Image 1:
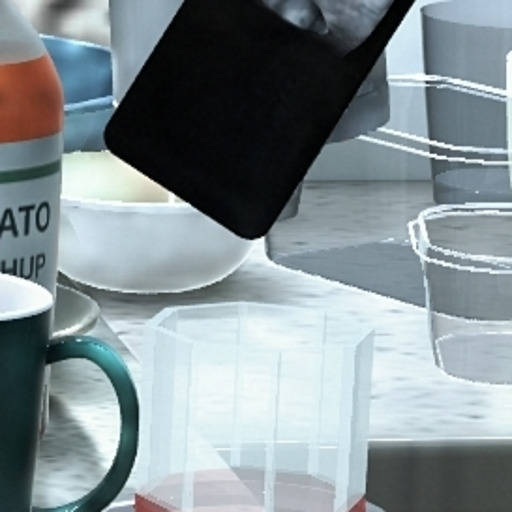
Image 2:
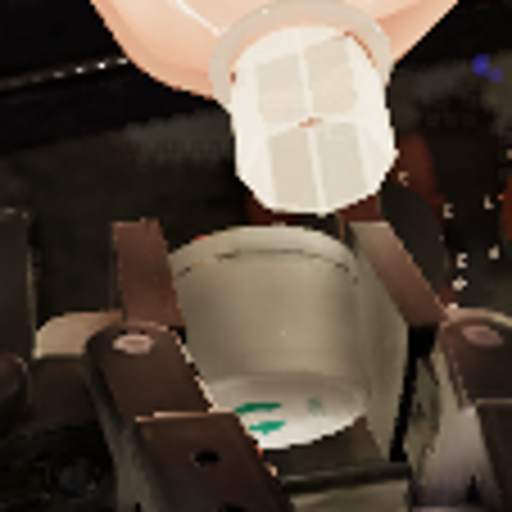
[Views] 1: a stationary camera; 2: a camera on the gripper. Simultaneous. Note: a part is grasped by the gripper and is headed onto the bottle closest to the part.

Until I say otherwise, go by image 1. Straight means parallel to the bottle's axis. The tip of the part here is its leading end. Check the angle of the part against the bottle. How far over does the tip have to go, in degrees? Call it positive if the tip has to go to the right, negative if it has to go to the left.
-5.6°
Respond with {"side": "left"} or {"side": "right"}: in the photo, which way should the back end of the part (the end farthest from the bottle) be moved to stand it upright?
{"side": "right"}
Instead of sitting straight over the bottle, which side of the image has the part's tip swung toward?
Right
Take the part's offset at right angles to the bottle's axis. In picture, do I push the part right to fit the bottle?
Yes
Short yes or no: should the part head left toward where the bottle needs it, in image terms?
No
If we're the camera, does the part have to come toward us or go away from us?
toward us
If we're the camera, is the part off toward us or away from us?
away from us
